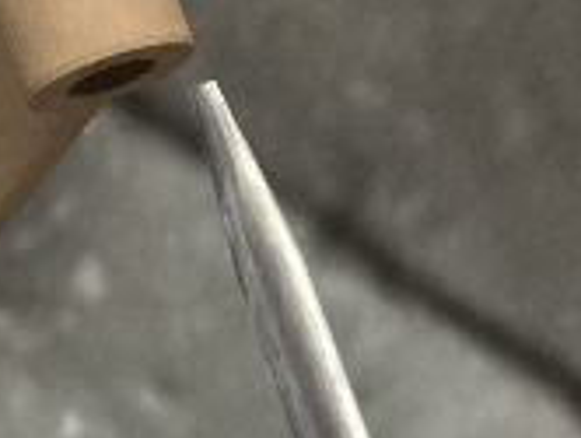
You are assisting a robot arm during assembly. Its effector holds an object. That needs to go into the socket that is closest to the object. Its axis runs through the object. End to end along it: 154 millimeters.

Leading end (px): x=202, y=87
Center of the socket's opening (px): x=111, y=78
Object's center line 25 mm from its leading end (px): x=323, y=416
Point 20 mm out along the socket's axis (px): x=216, y=359
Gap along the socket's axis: 0.9 mm
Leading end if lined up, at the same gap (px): x=116, y=90
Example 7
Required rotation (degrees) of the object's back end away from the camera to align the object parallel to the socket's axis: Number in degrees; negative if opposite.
0
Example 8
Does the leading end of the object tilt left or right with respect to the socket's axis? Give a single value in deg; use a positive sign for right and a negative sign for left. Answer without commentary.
0
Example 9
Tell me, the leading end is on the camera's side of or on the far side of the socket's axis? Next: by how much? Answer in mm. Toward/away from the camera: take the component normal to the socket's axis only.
Far side, 8.3 mm
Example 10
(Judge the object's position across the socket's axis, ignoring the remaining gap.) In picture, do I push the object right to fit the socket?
No
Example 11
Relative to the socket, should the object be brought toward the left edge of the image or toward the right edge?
It should be brought toward the left edge.
